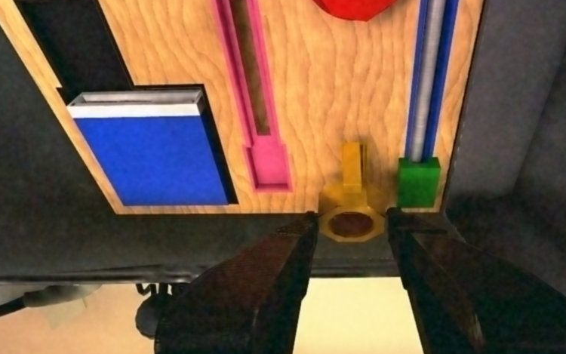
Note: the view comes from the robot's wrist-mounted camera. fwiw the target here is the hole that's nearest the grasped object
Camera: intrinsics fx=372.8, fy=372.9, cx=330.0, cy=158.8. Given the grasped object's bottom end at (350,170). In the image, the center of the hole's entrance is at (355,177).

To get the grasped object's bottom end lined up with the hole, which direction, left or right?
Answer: right
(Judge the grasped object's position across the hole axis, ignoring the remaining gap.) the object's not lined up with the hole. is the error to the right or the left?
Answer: to the left
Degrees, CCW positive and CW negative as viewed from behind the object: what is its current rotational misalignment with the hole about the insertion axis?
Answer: -2°
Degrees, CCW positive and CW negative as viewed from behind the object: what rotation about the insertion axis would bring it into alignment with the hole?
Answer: 2°
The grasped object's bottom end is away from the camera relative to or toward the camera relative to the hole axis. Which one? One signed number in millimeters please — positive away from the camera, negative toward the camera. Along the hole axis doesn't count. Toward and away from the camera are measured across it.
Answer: -14.1
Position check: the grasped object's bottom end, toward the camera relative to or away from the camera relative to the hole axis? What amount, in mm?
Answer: toward, 14.1 mm
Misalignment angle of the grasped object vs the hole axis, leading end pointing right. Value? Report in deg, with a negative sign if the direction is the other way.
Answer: 0
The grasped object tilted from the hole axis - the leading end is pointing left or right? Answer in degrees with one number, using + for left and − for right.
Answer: 0
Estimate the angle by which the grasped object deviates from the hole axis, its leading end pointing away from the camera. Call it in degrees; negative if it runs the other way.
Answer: -8
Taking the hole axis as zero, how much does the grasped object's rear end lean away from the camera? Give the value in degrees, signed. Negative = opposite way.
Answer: 8
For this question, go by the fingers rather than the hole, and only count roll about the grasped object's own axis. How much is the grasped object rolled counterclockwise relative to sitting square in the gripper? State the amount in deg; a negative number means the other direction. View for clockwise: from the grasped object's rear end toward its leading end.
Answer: -1
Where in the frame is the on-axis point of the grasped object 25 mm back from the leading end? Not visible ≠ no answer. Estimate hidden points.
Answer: (351,218)
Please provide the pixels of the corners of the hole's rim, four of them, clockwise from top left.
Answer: (345,145), (366,145), (364,204), (346,204)
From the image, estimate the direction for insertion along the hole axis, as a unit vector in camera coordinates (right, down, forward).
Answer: [0.03, -0.64, 0.77]
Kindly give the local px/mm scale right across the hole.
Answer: 2.1
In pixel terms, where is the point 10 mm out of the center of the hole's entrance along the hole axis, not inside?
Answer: (356,191)
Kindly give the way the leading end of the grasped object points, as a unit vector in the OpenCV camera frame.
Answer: [0.02, -0.74, 0.67]
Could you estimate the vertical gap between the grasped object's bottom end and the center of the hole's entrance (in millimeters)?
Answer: 11.1 mm
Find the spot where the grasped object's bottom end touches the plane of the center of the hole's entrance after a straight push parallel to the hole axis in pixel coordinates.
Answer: (349,154)
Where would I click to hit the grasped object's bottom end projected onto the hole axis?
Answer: (356,193)
